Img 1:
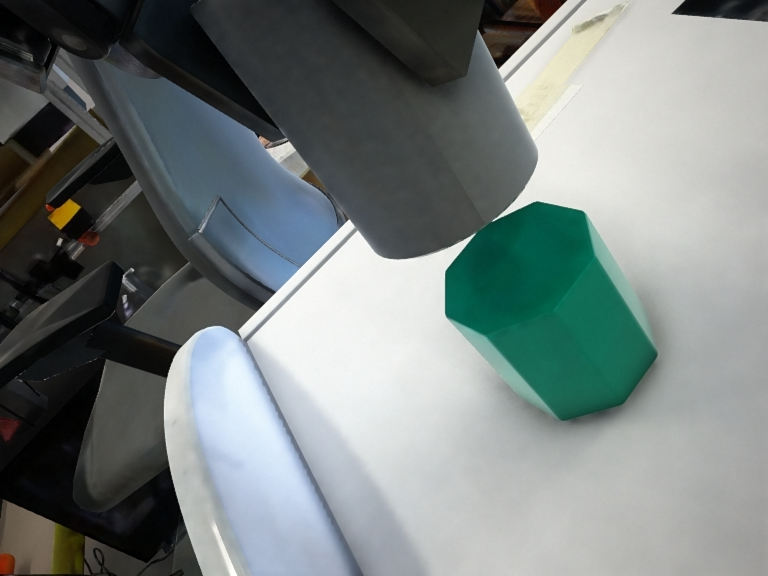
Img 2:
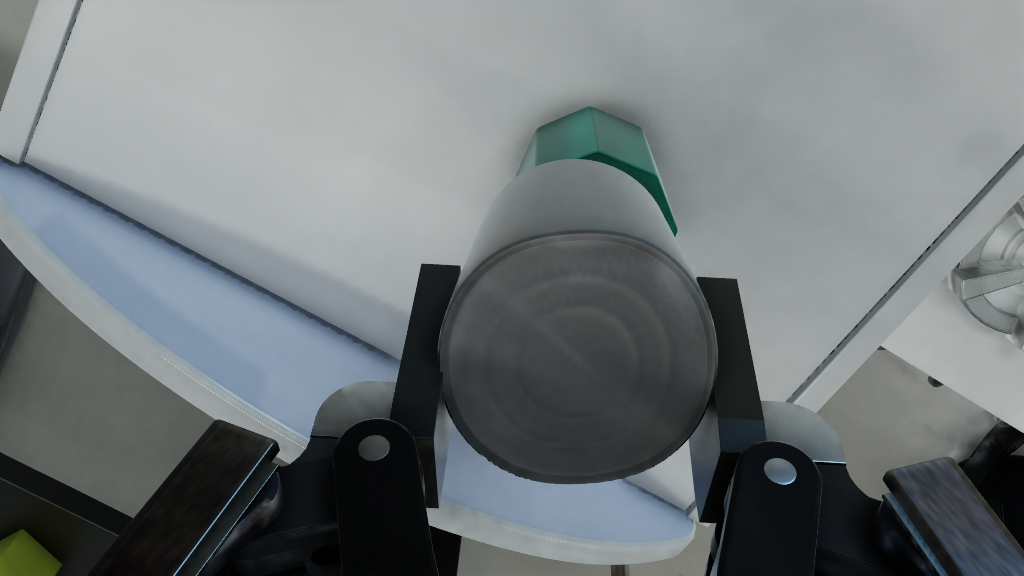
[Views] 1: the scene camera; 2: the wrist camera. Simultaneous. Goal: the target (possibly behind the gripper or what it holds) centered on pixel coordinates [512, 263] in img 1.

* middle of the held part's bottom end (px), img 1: [451, 197]
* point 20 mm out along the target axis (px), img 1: [468, 206]
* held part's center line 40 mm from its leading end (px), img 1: [352, 41]
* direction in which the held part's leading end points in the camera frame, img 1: [0.54, 0.70, 0.47]
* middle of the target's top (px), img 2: [594, 231]
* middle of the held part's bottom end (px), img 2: [573, 254]
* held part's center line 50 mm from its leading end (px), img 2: [575, 338]
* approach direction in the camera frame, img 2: [0.03, -0.45, 0.89]
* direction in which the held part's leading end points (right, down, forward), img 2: [0.06, -0.32, 0.95]
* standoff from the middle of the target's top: 0.021 m
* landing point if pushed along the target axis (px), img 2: [570, 218]
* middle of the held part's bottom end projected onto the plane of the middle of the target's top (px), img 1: [495, 254]
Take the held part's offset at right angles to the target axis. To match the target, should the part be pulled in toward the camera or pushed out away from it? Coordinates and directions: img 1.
Pulled in
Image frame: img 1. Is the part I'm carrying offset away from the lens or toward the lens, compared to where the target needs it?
It's offset away from the lens.
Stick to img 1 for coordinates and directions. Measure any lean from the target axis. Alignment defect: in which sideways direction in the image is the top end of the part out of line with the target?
Right
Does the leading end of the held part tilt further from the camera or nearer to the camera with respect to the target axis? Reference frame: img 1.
nearer
